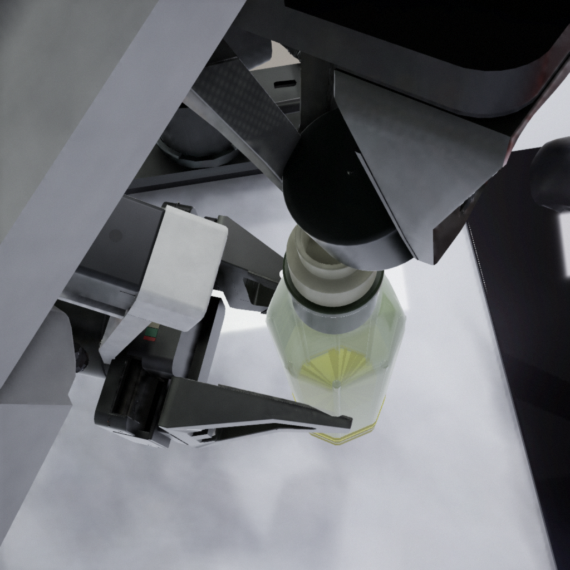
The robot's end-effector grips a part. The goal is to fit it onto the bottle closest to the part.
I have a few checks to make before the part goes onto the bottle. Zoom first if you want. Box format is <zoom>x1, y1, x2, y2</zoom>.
<zoom>220, 50, 530, 360</zoom>
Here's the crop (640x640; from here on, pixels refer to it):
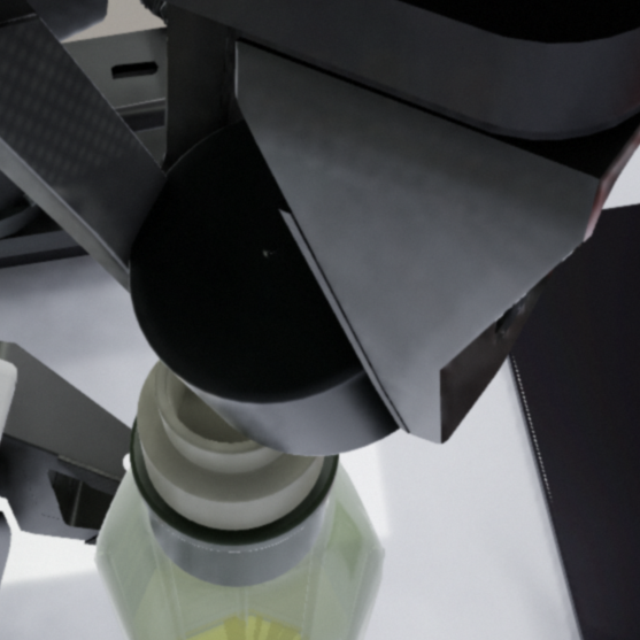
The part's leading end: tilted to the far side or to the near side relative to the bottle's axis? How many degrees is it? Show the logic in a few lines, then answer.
Leading end at (323, 325)
20 mm back along its center line: (277, 257)
If it were straight, that would be at (335, 230)
The difference has a component of 24.2 px to the near side
At about 8.95 px/mm, that's 24.2 / 8.95 = 2.7 mm
Its rear end leans asin(2.7 / 20) = 8° that way, so its leading end points to the far side
Answer: 8 degrees to the far side
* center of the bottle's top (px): (231, 381)
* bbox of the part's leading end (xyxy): [193, 198, 462, 457]
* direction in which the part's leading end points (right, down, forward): [0.35, 0.22, 0.91]
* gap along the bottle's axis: 15.4 mm
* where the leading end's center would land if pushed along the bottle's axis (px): (316, 383)
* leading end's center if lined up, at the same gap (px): (230, 323)
